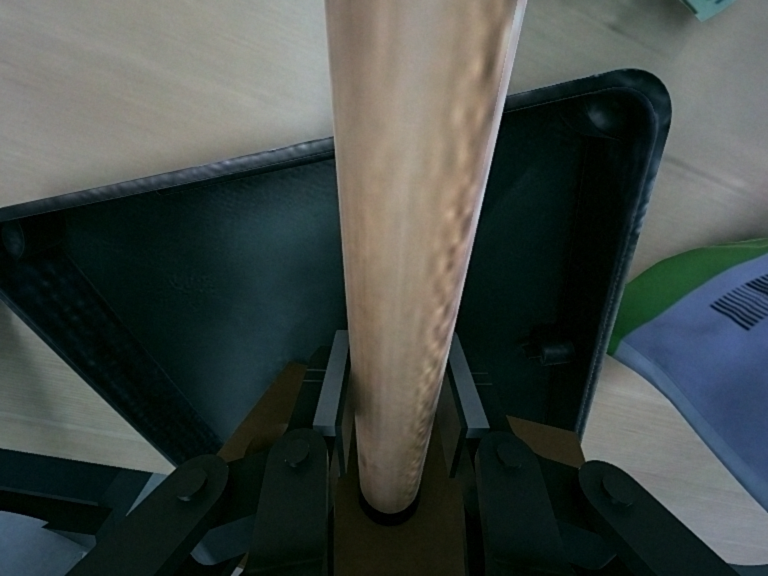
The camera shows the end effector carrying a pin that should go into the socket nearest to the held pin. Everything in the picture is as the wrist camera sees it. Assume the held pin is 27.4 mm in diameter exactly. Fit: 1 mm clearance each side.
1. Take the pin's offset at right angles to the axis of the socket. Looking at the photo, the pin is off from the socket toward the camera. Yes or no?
No

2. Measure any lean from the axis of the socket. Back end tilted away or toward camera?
toward

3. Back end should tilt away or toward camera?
away
